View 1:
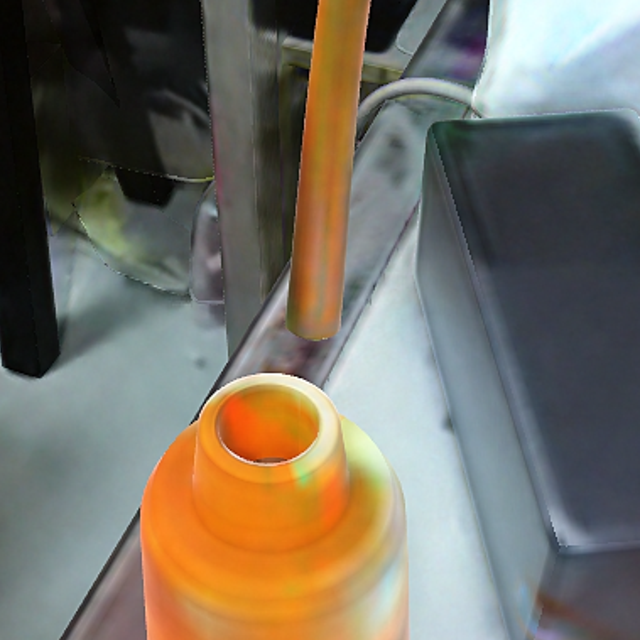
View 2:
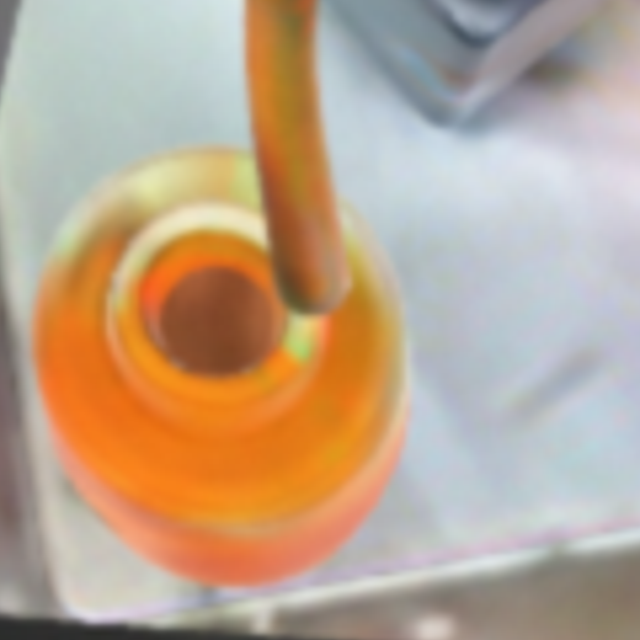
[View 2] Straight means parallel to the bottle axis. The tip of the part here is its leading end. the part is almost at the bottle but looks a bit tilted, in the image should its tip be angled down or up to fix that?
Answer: its tip should be angled up.
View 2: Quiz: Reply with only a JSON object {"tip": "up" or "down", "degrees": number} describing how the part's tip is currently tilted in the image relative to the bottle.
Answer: {"tip": "down", "degrees": 16}
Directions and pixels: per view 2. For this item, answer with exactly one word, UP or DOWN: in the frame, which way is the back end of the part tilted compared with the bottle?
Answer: UP
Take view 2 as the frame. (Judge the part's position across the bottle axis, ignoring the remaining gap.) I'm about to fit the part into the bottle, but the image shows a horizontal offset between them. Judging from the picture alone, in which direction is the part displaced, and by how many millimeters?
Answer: Right, 9.0 mm.
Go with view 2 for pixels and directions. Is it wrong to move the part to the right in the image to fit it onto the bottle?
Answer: Yes
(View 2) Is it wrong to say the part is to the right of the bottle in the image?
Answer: No
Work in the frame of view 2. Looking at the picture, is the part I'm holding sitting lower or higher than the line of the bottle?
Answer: lower
